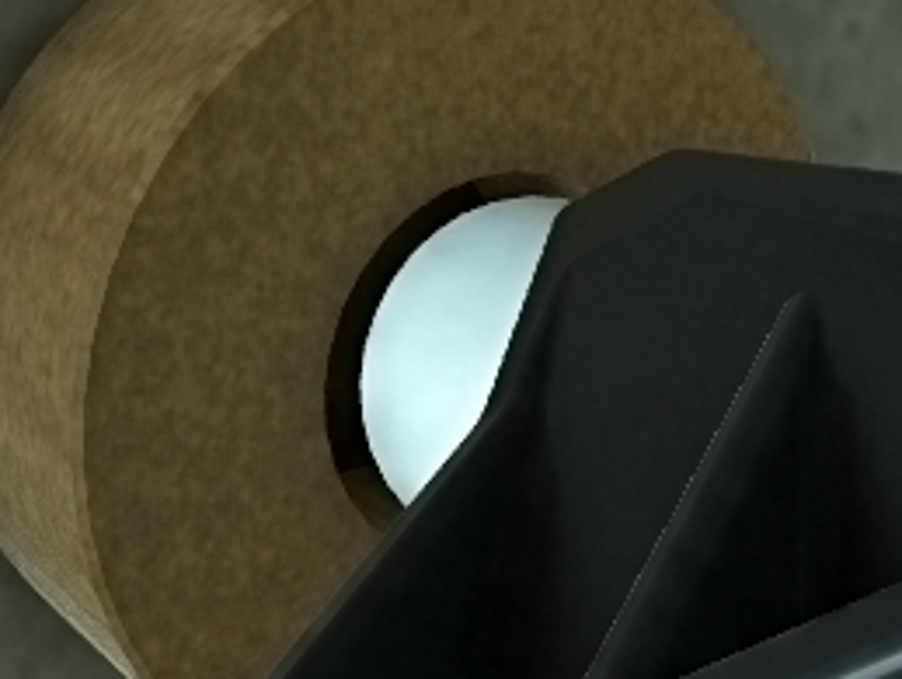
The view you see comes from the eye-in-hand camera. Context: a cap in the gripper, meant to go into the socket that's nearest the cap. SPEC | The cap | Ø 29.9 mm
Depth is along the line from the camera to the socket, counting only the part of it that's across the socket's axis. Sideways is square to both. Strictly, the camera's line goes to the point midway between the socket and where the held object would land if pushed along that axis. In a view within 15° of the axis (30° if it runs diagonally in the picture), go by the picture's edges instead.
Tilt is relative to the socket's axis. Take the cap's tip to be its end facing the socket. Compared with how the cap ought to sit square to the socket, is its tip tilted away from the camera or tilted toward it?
Away from the camera
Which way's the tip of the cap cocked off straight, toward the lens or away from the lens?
Away
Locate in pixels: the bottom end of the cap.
x=508, y=364
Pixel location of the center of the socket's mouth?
x=501, y=368
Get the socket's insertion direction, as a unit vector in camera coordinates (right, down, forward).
[-0.56, -0.06, 0.83]
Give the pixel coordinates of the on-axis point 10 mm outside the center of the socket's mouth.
x=564, y=397
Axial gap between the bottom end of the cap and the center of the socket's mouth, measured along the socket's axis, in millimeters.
1.6 mm
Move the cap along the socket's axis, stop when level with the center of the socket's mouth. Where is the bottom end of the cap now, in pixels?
x=498, y=360
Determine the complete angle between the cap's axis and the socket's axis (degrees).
4°
